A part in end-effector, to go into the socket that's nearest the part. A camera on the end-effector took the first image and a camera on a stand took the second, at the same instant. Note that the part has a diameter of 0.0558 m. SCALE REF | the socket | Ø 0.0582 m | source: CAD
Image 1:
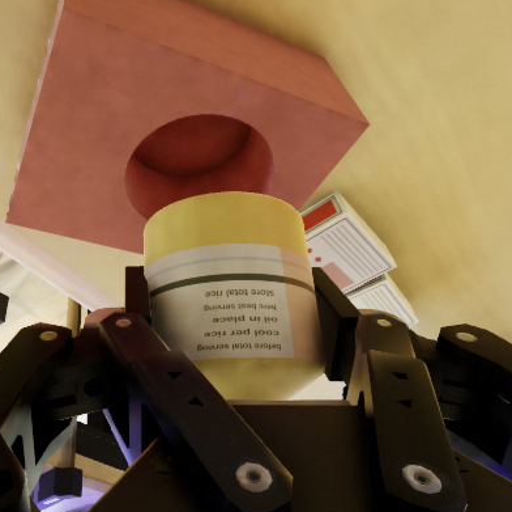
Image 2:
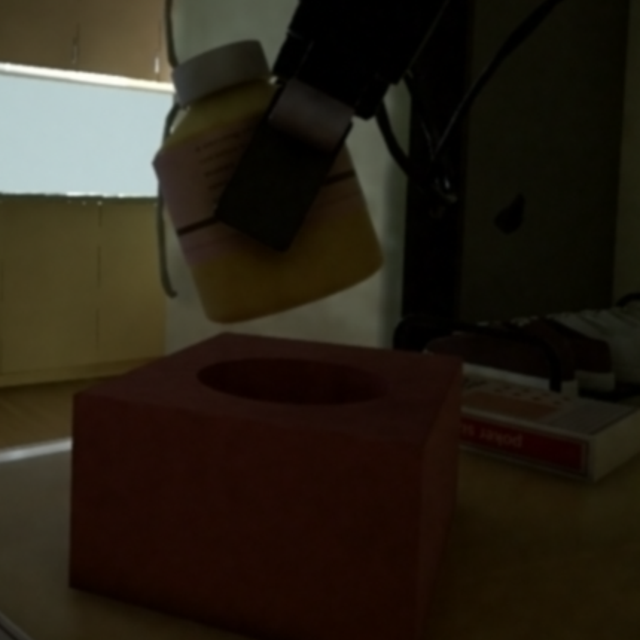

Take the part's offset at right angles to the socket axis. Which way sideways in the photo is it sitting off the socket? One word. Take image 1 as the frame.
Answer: right
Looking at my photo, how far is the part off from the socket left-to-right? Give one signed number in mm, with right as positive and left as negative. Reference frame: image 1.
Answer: +4.1 mm
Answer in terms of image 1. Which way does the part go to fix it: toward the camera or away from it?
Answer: Toward the camera, 1.2 mm.
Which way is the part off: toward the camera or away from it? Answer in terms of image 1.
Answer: Away from the camera, 1.2 mm.
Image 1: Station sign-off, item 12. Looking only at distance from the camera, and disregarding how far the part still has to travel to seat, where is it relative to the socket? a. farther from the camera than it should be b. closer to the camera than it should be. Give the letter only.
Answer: a
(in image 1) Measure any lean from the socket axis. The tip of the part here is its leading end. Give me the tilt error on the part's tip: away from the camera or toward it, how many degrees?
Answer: Toward the camera, 19°
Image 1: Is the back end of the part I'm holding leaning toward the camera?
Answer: No.
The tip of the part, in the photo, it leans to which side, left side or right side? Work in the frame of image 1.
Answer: right
